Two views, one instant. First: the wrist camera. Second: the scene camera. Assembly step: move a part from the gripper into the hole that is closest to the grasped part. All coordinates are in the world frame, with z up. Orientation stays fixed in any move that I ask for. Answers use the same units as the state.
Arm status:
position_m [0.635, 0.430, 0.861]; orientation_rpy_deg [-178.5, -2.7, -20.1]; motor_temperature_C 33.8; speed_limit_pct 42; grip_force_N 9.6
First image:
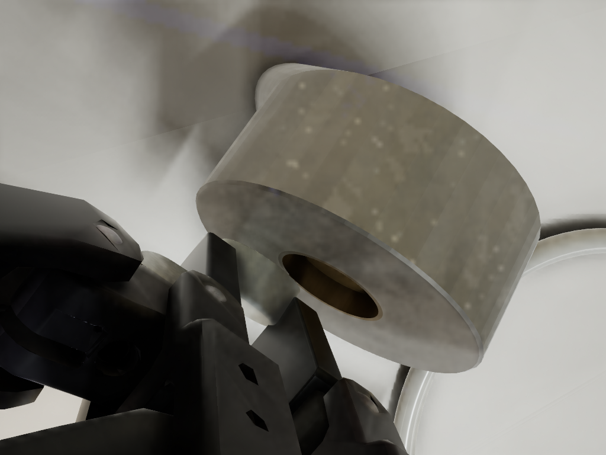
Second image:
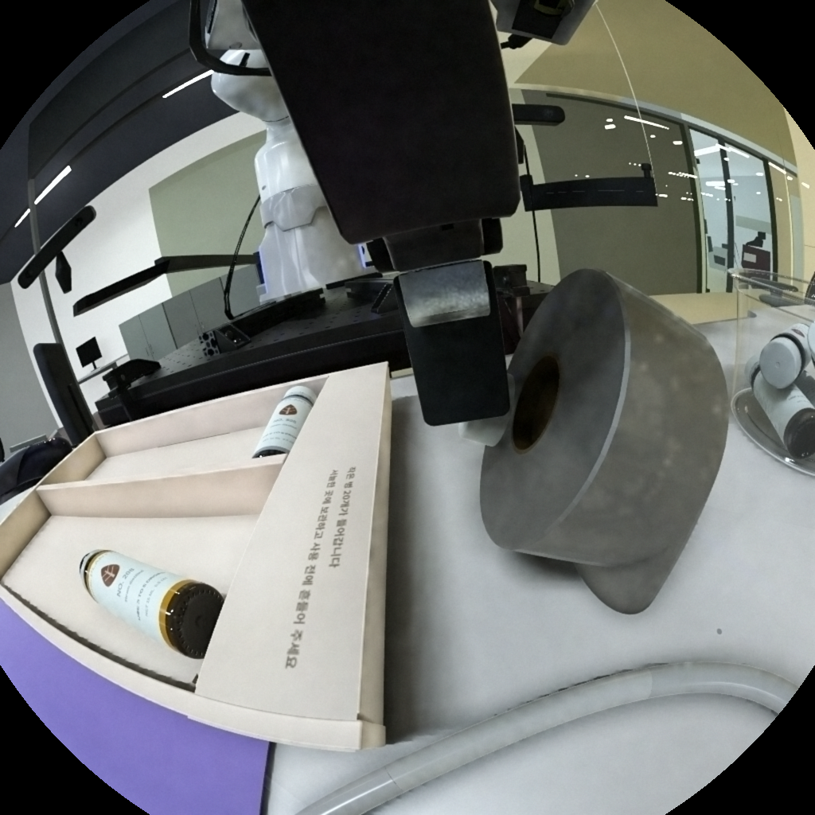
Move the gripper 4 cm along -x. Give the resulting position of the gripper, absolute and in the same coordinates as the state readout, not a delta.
[0.595, 0.430, 0.861]
